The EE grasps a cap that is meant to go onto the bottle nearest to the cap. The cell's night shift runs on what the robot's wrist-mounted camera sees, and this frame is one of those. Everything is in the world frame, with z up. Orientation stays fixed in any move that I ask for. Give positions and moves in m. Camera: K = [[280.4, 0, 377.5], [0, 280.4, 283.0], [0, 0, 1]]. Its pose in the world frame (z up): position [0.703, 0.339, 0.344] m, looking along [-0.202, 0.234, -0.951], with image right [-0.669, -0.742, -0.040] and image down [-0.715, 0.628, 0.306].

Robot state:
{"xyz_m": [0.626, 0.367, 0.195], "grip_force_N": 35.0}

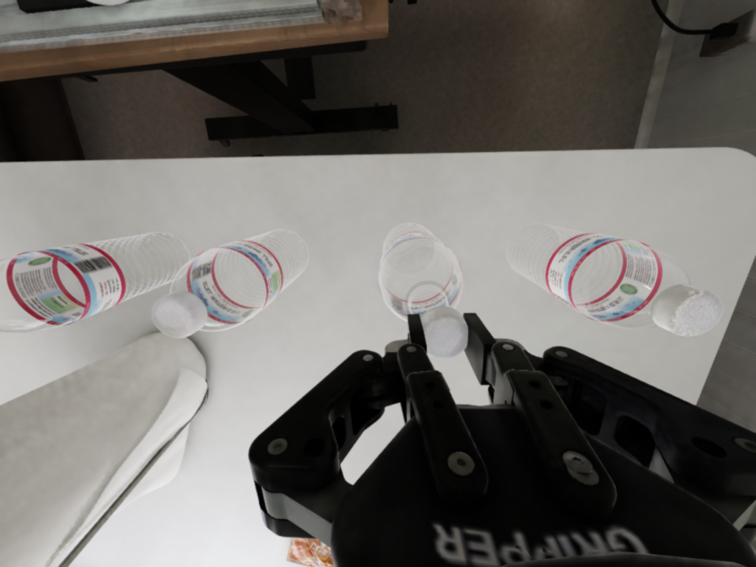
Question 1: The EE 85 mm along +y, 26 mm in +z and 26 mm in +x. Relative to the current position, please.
[0.026, 0.085, 0.026]
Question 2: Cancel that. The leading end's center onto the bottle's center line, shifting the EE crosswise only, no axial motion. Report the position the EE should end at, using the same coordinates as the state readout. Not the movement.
[0.639, 0.365, 0.195]
